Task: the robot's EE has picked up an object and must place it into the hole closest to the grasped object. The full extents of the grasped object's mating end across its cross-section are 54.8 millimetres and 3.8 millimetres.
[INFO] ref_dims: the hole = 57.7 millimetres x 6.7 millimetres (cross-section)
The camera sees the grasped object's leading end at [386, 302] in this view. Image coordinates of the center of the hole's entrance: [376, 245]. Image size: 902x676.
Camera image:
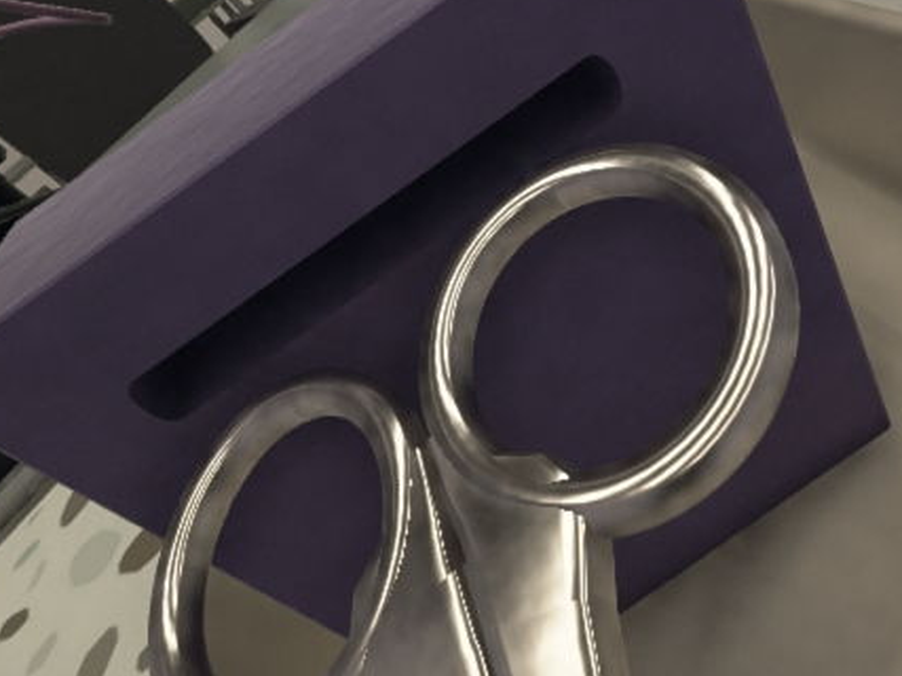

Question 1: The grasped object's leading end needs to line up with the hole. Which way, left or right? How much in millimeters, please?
Right, 0.5 mm
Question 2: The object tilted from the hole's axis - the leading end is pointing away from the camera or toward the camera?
Toward
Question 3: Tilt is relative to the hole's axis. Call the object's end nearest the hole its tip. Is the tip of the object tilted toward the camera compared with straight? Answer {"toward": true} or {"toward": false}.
{"toward": true}
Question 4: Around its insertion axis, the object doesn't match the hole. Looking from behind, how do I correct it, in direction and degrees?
Clockwise by 7°
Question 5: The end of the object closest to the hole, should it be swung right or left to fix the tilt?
It should be swung right.
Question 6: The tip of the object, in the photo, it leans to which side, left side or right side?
left
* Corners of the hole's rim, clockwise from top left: [117, 392], [602, 45], [630, 101], [170, 427]
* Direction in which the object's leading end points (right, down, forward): [-0.35, -0.61, 0.71]
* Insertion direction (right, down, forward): [-0.30, -0.48, 0.83]
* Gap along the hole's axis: 10.6 mm
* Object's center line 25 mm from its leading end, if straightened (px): [450, 546]
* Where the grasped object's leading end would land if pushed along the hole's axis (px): [371, 244]
